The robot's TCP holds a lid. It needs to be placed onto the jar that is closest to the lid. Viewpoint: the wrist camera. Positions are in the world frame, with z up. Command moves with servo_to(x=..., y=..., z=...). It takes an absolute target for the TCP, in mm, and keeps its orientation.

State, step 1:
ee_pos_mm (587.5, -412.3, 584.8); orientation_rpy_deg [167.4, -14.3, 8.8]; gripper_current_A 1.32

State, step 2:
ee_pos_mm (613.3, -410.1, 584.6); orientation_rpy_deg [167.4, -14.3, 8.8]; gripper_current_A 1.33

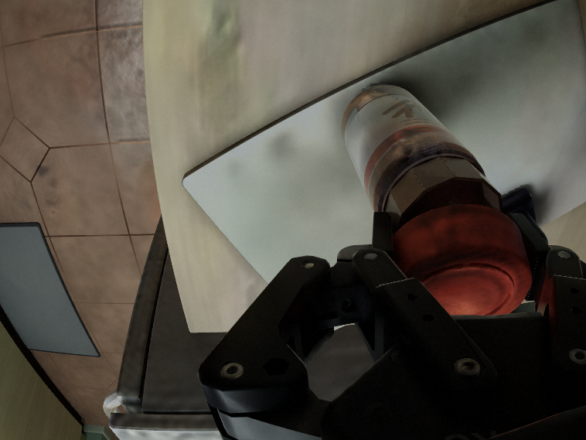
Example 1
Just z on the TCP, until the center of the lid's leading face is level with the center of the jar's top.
servo_to(x=613.3, y=-410.1, z=574.5)

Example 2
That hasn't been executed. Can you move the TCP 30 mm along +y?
servo_to(x=613.3, y=-380.1, z=584.6)
